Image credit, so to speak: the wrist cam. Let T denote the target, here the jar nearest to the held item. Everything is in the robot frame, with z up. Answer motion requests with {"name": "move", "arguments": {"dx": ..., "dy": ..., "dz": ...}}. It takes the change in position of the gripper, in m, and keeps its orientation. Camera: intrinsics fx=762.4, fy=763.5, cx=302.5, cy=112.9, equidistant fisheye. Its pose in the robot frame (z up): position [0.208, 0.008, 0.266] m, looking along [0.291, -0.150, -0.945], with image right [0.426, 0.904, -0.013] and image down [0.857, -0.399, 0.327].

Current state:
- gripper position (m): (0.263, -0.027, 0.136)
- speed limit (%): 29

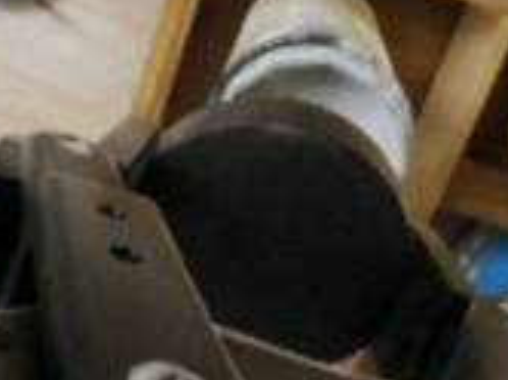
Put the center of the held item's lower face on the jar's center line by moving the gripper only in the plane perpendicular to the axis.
{"name": "move", "arguments": {"dx": 0.002, "dy": 0.007, "dz": 0.000}}
